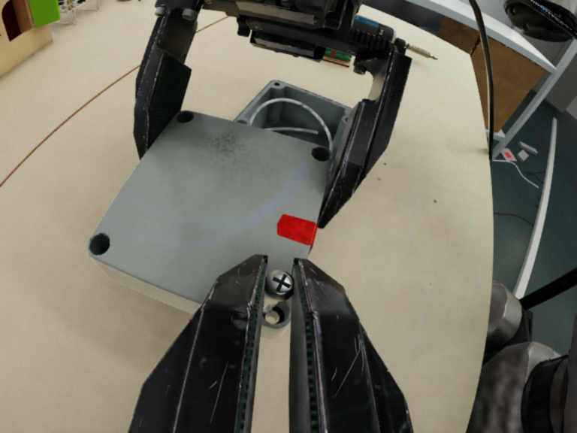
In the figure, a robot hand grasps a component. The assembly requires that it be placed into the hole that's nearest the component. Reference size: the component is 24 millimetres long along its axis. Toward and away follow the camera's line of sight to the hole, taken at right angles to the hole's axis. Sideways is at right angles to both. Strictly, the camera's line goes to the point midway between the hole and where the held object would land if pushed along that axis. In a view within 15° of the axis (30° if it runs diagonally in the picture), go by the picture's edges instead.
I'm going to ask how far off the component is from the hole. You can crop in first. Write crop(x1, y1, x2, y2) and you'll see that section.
crop(210, 260, 310, 360)
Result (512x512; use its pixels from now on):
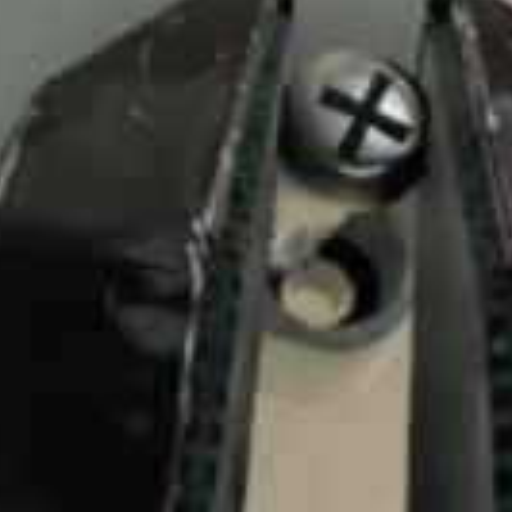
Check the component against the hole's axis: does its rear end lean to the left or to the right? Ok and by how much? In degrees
right, 4°
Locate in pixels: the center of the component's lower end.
x=275, y=243
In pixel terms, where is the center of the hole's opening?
x=332, y=258
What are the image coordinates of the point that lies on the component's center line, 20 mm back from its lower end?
x=346, y=141
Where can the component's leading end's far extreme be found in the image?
x=289, y=210
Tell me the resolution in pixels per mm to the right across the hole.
17.2
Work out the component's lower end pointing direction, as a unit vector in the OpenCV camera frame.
[-0.23, 0.50, 0.83]
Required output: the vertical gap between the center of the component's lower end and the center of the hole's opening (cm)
0.16 cm
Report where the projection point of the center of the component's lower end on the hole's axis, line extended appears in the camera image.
x=335, y=251
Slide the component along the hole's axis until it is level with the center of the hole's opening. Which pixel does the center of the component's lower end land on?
x=272, y=249
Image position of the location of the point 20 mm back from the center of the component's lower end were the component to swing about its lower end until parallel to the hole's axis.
x=315, y=131
